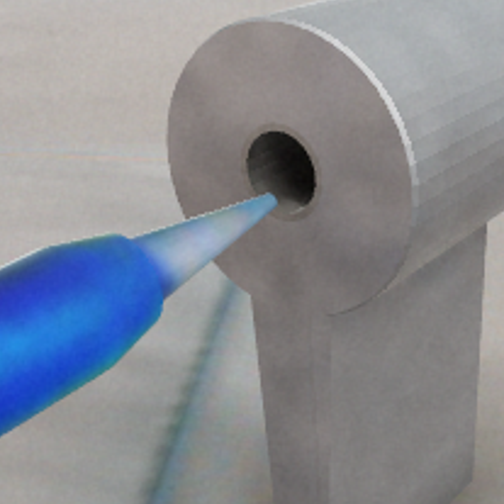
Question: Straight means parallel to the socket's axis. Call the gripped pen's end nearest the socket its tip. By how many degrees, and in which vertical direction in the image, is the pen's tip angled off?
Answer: 3° up

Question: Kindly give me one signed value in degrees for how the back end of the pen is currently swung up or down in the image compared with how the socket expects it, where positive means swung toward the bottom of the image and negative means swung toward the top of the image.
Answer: +3°

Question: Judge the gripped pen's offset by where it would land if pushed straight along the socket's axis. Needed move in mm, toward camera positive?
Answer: 1 mm

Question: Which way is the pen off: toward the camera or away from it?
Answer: Away from the camera, 1 mm.

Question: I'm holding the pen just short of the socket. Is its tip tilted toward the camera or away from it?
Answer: Toward the camera.

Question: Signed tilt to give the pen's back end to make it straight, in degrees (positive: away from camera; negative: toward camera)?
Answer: -7°

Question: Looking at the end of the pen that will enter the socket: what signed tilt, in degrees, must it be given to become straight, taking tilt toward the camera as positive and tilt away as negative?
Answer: -7°

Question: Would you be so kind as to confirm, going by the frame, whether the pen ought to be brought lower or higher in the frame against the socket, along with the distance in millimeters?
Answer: Higher, 2 mm

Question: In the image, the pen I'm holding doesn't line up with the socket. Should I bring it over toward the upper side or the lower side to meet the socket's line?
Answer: upper
